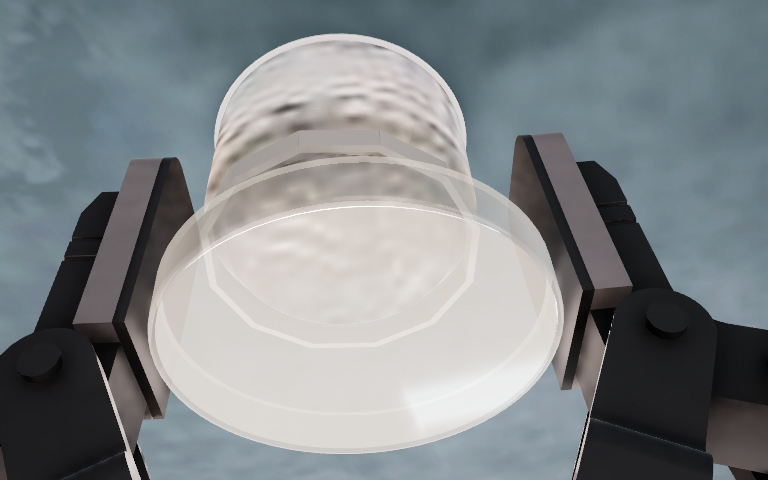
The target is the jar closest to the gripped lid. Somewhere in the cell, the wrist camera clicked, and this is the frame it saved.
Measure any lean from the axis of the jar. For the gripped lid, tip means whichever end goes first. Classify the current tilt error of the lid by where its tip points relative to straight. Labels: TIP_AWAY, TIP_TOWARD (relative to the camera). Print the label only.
TIP_TOWARD
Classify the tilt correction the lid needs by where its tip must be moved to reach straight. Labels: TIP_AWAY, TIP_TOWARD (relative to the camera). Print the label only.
TIP_AWAY
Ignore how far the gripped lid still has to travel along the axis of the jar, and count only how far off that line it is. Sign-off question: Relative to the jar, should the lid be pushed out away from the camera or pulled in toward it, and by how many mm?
Out away from the camera, 14 mm
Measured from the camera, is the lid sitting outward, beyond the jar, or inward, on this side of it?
Inward
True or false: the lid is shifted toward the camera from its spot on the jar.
True
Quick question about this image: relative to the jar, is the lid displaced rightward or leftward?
It's displaced rightward.
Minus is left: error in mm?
2 mm
